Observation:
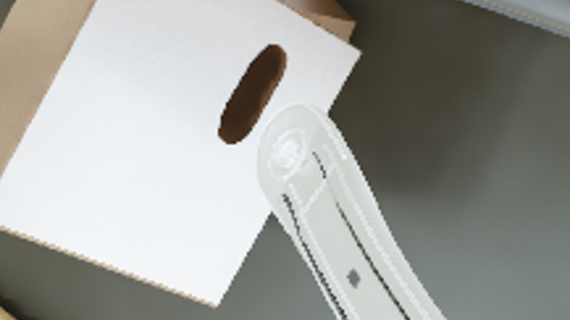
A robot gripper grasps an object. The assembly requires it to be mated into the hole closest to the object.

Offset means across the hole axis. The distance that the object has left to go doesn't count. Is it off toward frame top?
No
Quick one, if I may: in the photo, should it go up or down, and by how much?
Up, 6 mm
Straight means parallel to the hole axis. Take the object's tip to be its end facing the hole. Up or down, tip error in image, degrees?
Up 10°
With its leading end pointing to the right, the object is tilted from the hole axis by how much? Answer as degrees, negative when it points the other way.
5
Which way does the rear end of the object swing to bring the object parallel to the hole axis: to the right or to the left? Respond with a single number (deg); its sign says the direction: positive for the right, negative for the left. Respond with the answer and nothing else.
5
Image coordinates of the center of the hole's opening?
(252, 94)
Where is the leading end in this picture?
(274, 123)
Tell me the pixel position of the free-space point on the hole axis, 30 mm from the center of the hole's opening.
(305, 135)
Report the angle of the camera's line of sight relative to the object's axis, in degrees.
34
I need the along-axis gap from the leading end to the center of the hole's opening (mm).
4
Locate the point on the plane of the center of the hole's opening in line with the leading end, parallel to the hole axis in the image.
(267, 118)
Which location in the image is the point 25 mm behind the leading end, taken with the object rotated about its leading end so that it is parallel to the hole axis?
(319, 158)
